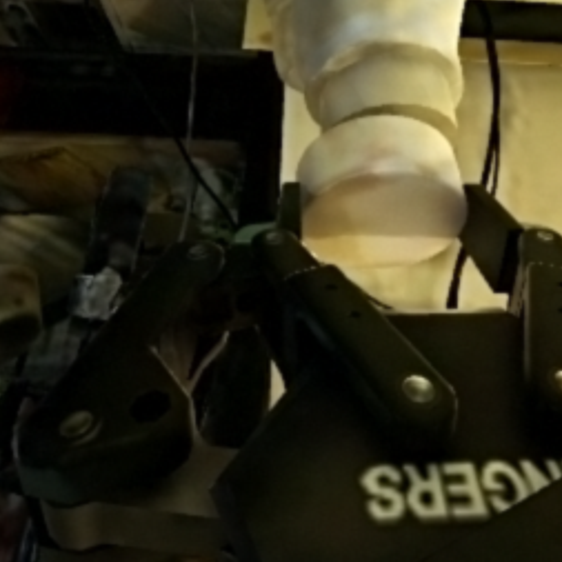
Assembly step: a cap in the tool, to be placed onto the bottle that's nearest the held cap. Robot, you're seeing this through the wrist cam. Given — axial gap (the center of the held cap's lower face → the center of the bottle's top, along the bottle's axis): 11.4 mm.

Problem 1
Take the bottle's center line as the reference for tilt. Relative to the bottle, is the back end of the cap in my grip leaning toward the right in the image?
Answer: Yes
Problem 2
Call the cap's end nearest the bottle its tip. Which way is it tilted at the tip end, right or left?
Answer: left
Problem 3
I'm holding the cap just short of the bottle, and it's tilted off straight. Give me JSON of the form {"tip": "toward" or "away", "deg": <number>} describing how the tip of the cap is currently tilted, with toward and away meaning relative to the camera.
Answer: {"tip": "away", "deg": 11}
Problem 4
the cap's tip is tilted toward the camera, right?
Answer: no
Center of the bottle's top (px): (389, 147)
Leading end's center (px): (374, 172)
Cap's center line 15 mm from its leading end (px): (379, 202)
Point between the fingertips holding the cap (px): (378, 201)
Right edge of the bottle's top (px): (459, 139)
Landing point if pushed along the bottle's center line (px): (372, 148)
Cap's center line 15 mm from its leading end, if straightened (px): (377, 206)
